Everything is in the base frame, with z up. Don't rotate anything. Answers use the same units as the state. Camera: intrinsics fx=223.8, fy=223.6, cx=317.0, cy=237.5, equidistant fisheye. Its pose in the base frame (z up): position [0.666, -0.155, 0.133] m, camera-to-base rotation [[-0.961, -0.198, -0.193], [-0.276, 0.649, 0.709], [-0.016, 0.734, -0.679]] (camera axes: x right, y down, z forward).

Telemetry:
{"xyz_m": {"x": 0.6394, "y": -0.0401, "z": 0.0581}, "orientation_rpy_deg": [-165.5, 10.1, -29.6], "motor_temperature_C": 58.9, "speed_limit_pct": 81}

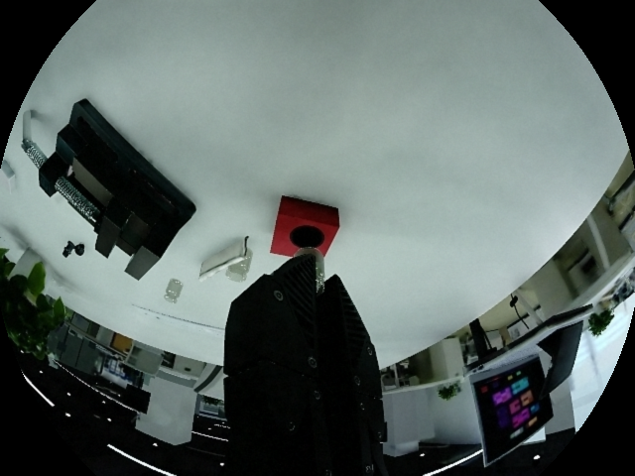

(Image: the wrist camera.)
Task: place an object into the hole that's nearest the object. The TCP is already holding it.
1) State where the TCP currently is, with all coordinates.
{"x": 0.6394, "y": -0.0401, "z": 0.0581}
